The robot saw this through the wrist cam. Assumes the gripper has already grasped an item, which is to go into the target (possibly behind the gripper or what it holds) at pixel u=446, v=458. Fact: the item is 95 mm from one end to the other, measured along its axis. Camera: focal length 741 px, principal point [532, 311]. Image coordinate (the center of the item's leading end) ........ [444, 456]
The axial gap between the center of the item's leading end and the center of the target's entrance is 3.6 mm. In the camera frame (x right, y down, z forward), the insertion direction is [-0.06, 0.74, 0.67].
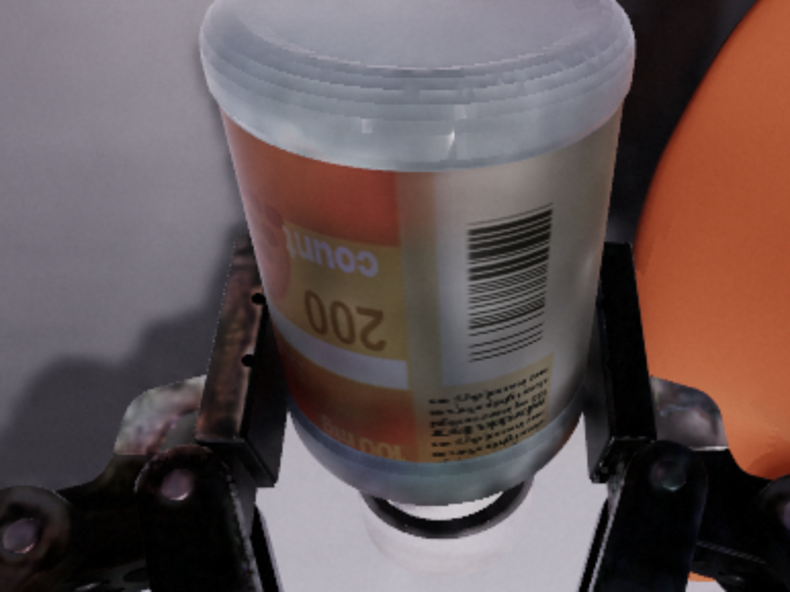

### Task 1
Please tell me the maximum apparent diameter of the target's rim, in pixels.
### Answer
166 px

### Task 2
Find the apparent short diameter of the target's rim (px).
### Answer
134 px

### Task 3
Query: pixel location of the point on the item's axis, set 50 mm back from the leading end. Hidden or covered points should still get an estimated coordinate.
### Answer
[435, 270]

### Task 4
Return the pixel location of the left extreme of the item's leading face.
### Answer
[370, 460]

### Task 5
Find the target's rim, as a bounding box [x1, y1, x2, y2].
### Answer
[362, 397, 528, 532]

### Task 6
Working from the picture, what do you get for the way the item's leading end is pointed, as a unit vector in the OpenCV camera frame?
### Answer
[-0.05, 0.75, 0.65]

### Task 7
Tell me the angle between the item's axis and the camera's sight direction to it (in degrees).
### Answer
38 deg

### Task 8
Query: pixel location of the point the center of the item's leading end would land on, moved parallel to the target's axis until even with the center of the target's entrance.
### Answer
[444, 466]

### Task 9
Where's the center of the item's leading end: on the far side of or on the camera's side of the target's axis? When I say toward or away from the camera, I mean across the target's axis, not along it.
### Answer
Camera's side

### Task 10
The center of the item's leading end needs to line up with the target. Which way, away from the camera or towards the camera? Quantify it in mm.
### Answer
Away, 2.1 mm

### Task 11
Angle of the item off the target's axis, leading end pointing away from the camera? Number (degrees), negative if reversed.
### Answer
-1
